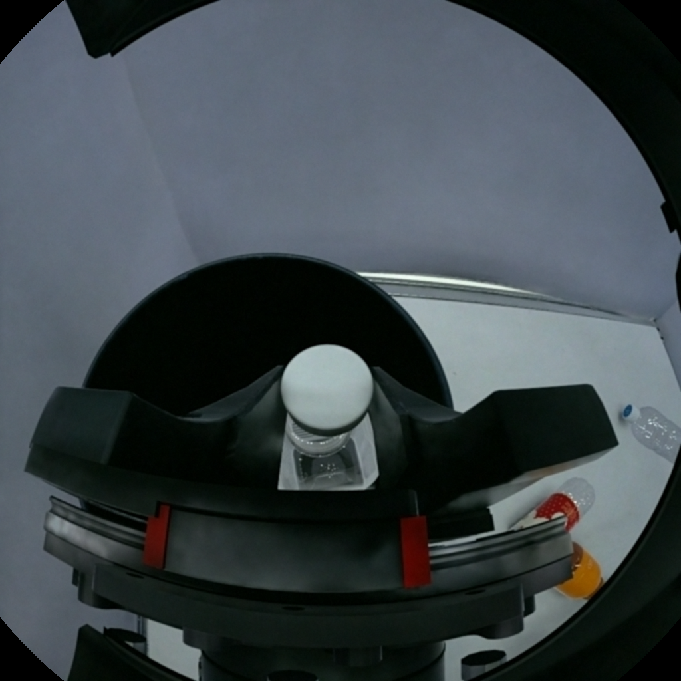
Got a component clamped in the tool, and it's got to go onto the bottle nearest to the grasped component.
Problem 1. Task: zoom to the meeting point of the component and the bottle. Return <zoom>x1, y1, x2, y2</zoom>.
<zoom>240, 360, 380, 500</zoom>
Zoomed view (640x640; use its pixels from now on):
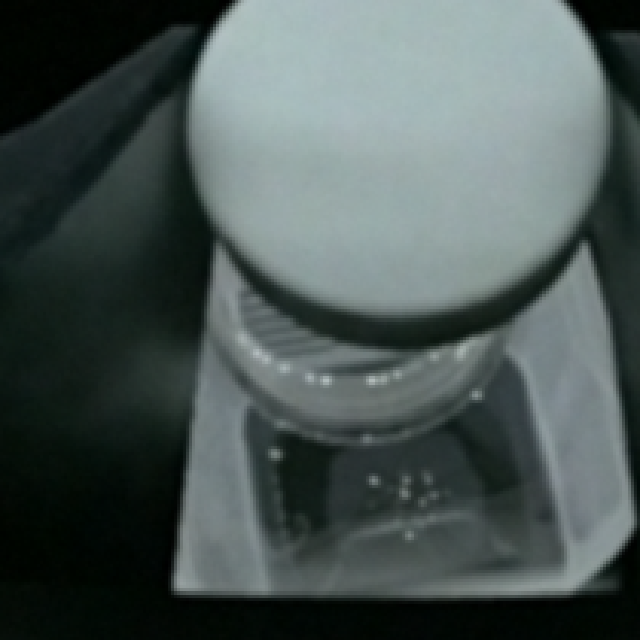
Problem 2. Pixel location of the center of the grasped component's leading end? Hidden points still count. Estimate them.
(401, 159)
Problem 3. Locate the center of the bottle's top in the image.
(348, 244)
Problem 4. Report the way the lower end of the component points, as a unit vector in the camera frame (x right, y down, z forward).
[-0.01, 0.53, 0.85]
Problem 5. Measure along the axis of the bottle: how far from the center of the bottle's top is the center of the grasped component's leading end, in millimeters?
27.0 mm
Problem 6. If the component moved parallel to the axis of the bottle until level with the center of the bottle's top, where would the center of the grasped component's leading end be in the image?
(408, 244)
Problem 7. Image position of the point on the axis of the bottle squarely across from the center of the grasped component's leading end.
(331, 160)
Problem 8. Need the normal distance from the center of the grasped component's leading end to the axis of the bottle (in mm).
7.0 mm
